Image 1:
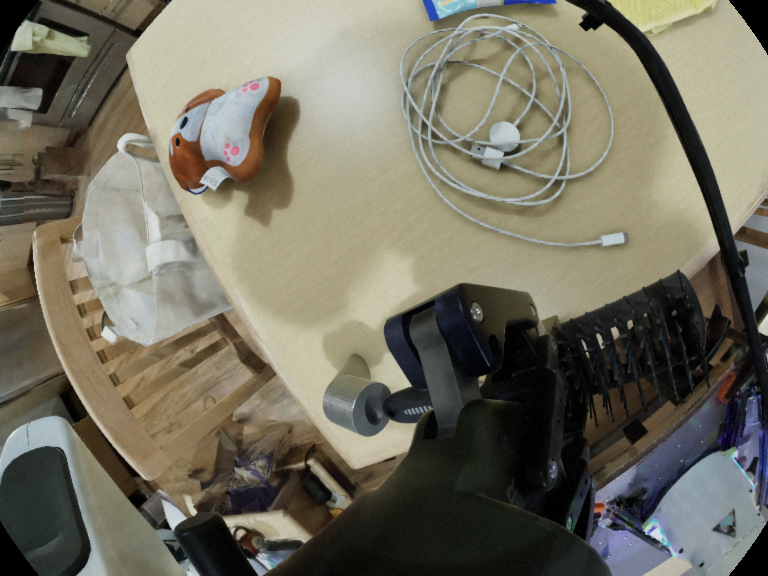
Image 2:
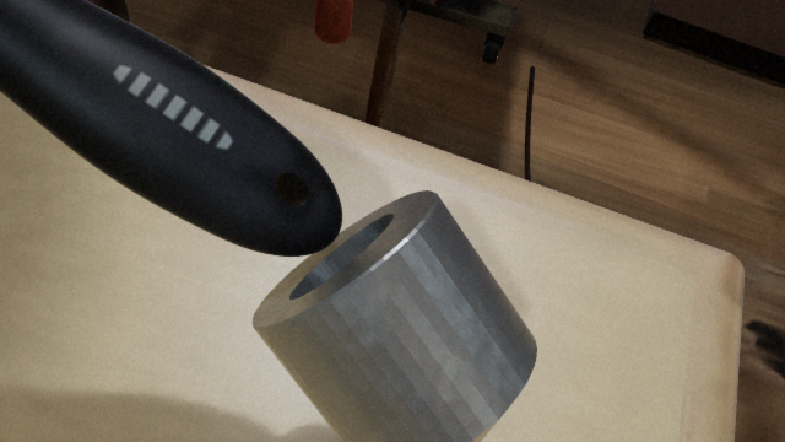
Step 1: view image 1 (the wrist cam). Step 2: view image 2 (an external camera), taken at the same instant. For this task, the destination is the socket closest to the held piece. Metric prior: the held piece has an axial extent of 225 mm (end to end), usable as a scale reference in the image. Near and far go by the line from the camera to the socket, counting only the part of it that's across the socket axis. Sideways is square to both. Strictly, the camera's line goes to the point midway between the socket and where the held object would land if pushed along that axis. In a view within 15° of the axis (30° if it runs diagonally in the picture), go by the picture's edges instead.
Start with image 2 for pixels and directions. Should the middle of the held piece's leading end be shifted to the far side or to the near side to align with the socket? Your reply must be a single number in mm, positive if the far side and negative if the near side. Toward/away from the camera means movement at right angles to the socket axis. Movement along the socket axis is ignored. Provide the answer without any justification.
-9.3
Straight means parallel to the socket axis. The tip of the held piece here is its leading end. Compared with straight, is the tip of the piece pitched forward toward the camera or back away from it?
The tip is pitched back away from the camera.
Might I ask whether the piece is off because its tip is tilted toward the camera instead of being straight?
No
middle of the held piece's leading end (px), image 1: [384, 411]
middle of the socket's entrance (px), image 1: [374, 410]
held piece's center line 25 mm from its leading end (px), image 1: [407, 406]
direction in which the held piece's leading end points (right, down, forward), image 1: [-0.69, 0.39, 0.60]
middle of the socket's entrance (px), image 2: [342, 254]
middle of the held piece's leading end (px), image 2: [337, 235]
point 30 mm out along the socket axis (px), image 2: [253, 131]
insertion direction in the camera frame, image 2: [0.56, 0.80, 0.21]
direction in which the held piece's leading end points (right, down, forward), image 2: [0.81, 0.54, 0.25]
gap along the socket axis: 2.1 mm
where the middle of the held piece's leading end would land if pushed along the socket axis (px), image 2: [342, 243]
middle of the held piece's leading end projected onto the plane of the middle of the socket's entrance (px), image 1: [382, 410]
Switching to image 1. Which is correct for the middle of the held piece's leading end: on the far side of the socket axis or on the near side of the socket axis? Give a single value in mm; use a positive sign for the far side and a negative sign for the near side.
9.3
